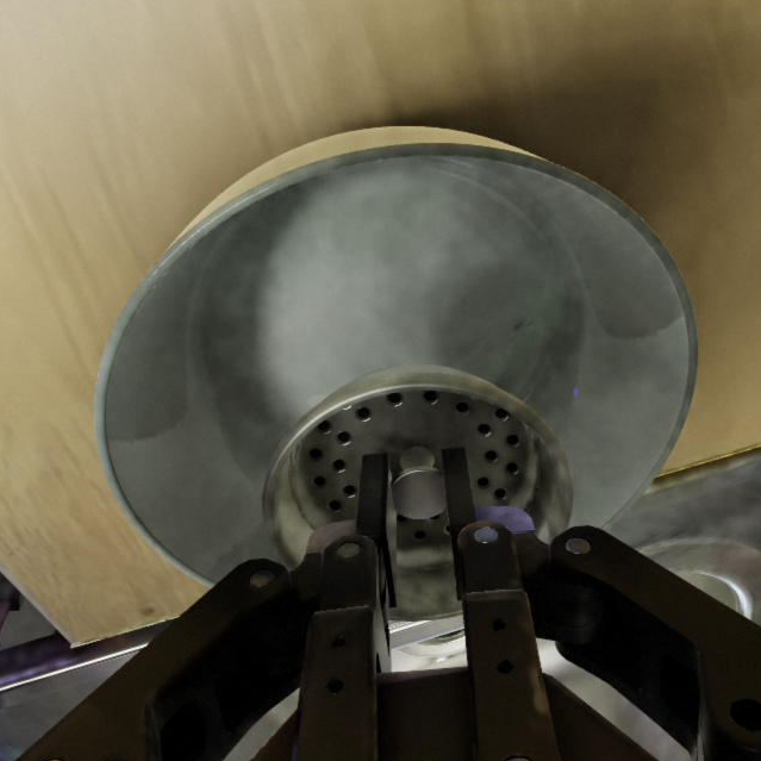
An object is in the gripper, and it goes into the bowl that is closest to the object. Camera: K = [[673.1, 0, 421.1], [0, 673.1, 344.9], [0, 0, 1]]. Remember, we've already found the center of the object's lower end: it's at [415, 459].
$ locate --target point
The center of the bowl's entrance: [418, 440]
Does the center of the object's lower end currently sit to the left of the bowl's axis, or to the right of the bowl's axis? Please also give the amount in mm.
2.2 mm left
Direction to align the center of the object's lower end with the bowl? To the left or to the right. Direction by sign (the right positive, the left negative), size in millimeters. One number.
2.2
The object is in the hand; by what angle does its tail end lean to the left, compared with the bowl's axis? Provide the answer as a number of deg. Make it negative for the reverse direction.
6
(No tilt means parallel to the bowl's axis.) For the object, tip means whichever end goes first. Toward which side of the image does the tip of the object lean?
Right
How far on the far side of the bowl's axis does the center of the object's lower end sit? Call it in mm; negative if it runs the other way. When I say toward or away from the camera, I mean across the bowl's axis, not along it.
0.9
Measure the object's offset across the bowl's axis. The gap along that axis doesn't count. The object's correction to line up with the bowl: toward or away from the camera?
Toward
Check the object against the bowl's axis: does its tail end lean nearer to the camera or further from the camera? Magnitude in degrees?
8° nearer
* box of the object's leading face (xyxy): [302, 361, 525, 542]
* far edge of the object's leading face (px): [434, 540]
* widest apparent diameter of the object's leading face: 224 px
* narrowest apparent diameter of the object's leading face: 180 px
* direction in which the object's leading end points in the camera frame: [-0.05, -0.46, 0.88]
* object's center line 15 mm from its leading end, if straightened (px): [424, 497]
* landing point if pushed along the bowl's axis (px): [411, 444]
